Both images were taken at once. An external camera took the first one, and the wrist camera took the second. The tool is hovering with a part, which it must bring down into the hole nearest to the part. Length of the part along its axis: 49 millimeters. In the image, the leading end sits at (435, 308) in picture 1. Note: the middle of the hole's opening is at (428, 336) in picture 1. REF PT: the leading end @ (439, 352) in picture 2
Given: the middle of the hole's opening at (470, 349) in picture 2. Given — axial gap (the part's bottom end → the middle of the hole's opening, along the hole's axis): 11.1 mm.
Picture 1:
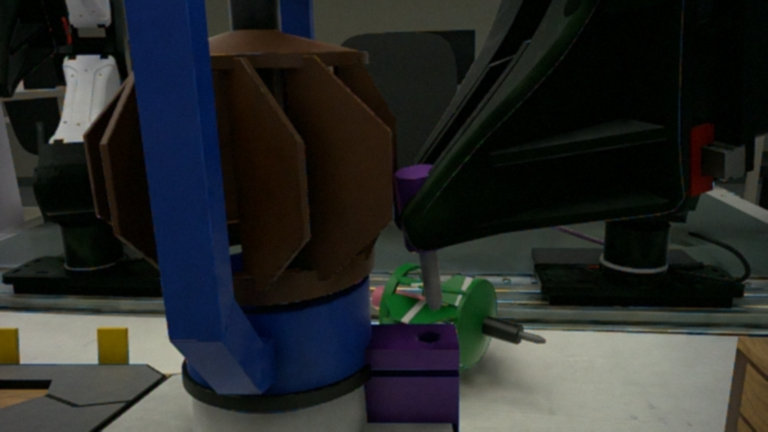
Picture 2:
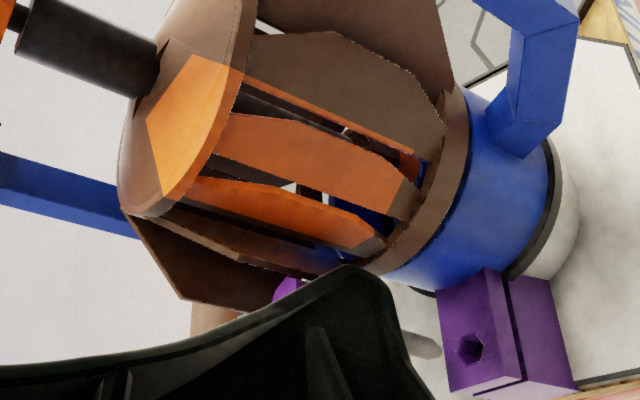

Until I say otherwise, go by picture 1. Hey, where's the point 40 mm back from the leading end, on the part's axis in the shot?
(420, 198)
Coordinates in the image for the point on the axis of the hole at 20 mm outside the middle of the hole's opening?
(428, 282)
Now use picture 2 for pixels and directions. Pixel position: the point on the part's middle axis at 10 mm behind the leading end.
(410, 343)
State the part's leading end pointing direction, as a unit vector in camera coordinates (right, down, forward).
[0.85, 0.33, 0.40]
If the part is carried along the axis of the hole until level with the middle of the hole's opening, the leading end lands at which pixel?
(466, 358)
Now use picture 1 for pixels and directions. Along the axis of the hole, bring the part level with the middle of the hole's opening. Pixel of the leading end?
(435, 338)
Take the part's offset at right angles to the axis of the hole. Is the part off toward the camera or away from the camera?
toward the camera
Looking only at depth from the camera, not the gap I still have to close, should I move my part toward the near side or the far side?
Toward the far side.
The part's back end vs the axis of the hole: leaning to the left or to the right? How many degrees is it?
Left, 6 degrees
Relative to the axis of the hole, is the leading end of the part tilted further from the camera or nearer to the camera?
Further
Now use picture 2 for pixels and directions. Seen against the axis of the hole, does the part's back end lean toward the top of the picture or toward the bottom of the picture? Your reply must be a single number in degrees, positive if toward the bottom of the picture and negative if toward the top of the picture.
-4
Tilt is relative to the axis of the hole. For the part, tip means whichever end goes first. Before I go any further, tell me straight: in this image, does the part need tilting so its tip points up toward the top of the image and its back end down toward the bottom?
Yes
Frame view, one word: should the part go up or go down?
up
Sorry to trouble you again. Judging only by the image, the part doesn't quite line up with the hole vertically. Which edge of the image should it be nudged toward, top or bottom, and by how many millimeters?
Top, 2.7 mm
